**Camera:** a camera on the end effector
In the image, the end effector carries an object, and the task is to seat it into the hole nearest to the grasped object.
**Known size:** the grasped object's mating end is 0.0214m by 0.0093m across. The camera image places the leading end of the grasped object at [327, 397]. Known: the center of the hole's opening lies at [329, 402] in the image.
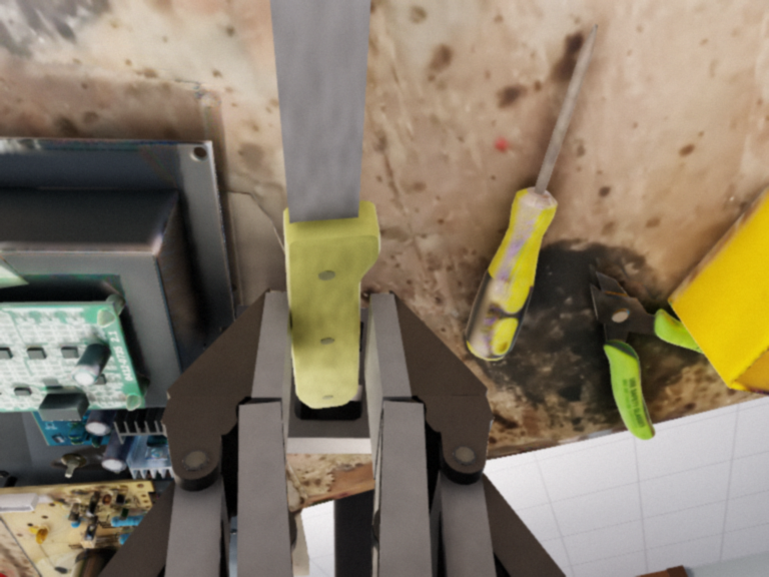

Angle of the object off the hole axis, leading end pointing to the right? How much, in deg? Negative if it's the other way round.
-0.7

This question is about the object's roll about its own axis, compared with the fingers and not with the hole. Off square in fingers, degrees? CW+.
-6.3°

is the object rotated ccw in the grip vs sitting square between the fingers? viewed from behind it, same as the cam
yes

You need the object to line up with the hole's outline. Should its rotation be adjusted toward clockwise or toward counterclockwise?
It should be adjusted toward clockwise.

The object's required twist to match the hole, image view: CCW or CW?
CW

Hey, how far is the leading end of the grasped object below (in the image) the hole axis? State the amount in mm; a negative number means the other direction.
0.2

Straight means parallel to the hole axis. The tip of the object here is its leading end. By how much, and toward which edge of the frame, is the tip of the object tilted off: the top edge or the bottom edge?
7.3° toward the bottom edge

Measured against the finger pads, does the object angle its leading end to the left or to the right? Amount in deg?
Right, 1.6 degrees
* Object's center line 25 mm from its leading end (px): [327, 371]
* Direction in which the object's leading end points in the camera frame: [-0.08, 0.50, 0.86]
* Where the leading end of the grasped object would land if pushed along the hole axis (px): [328, 402]
